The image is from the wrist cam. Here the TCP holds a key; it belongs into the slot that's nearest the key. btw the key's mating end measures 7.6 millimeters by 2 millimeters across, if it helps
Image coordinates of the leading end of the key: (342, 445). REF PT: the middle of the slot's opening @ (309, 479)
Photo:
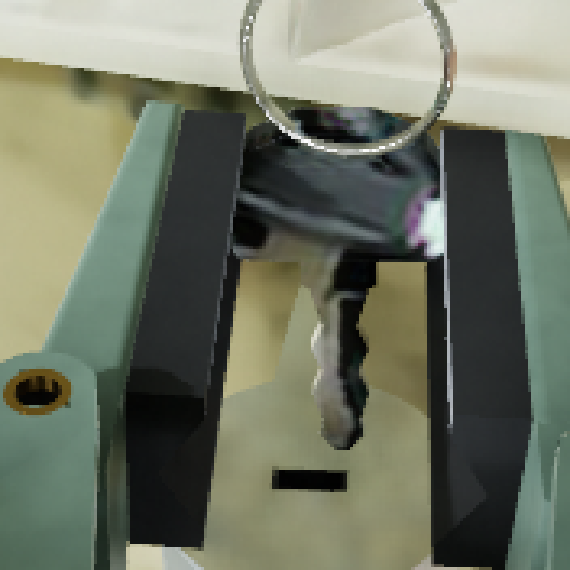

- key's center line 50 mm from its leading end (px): (336, 152)
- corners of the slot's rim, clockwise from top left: (278, 469), (342, 471), (341, 490), (276, 488)
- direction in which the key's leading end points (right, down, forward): [0.03, 0.78, 0.62]
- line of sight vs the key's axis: 43 degrees
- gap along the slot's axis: 0.4 cm
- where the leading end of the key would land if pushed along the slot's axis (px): (342, 466)
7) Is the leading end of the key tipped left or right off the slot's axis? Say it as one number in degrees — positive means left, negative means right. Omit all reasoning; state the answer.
0
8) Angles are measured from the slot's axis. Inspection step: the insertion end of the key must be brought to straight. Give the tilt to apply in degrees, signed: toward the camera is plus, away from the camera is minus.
2°
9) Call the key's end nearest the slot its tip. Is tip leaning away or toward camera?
away
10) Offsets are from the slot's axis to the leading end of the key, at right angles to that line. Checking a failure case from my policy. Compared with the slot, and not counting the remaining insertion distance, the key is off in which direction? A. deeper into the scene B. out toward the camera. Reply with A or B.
A
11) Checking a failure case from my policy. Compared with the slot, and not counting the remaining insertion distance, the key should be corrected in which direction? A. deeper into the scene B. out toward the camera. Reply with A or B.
B
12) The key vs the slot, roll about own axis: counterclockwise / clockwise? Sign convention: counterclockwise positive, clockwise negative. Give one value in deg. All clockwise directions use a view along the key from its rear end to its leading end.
1
